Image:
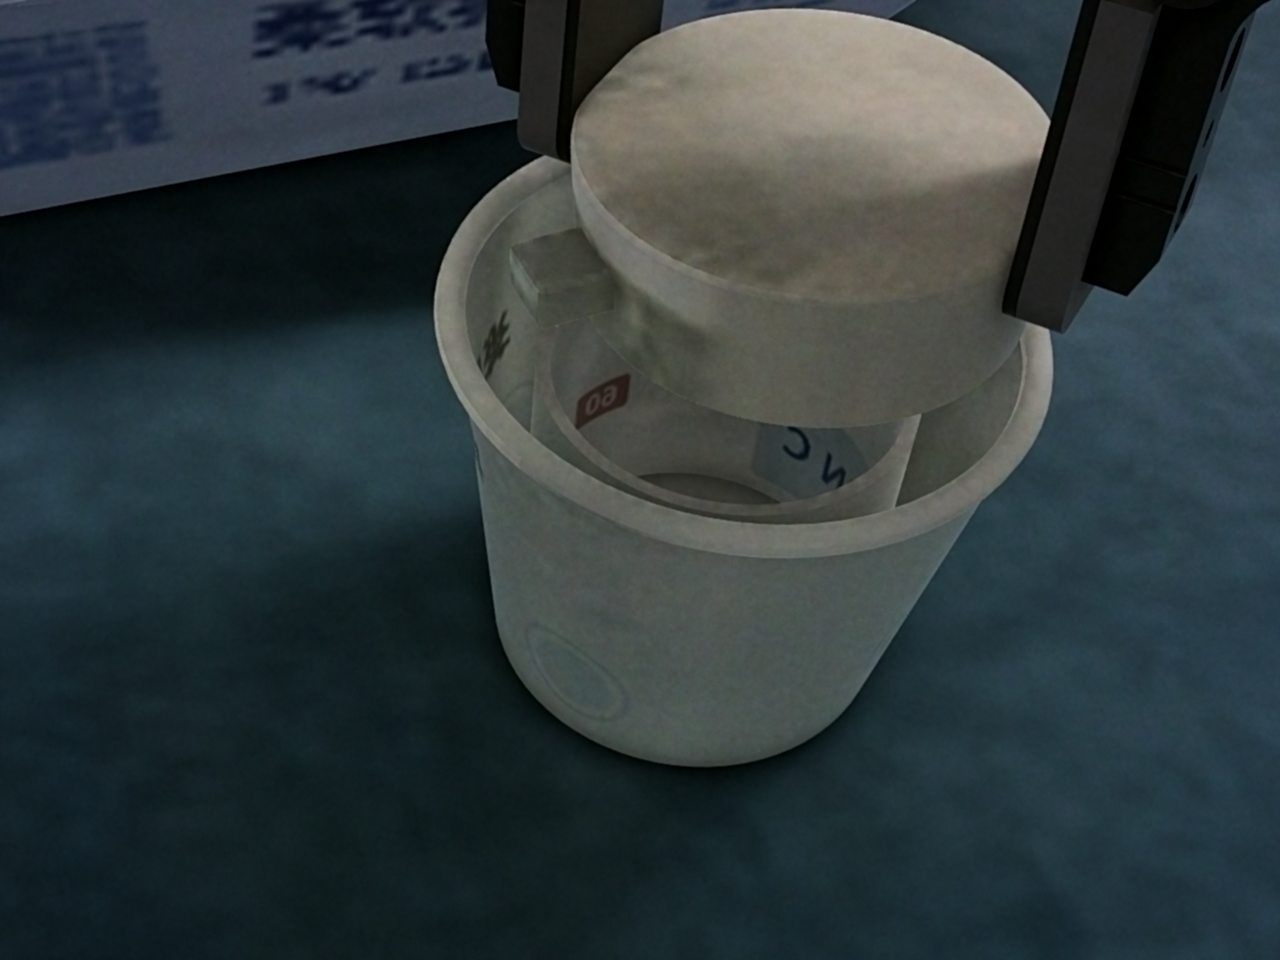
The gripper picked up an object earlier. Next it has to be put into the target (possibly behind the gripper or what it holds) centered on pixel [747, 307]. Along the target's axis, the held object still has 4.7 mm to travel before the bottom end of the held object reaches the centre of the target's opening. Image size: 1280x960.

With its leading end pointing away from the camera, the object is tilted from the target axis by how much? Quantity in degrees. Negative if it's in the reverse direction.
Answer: -1
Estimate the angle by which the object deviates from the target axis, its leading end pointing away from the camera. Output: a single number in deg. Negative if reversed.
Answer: -1
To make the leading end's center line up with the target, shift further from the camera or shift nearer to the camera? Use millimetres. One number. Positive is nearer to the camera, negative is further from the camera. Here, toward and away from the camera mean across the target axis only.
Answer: 2.4
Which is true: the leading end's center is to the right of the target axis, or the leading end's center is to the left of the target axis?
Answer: Right
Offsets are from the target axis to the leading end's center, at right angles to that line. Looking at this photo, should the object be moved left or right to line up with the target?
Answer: It should be moved left.
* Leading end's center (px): x=802, y=272
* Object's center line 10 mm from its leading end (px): x=810, y=203
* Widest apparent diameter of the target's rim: 571 px
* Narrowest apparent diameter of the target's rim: 382 px
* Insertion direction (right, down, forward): [-0.10, 0.67, 0.73]
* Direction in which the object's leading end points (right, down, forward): [-0.03, 0.70, 0.71]
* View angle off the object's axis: 51 degrees
